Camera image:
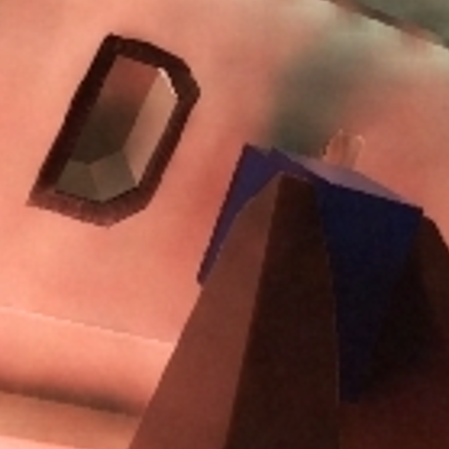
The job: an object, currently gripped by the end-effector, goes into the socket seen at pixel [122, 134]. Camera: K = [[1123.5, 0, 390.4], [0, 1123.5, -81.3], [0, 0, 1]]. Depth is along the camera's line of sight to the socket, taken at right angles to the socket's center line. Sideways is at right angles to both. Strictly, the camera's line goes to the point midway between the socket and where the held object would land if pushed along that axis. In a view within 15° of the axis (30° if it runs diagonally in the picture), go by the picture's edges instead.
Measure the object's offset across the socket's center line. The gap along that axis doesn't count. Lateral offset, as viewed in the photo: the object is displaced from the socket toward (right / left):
Right

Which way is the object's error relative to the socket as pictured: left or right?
Right

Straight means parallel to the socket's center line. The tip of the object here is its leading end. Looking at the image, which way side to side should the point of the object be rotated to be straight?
Right

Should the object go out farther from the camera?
No

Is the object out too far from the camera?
Yes

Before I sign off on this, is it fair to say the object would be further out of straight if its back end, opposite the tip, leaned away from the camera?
No

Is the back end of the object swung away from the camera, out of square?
No
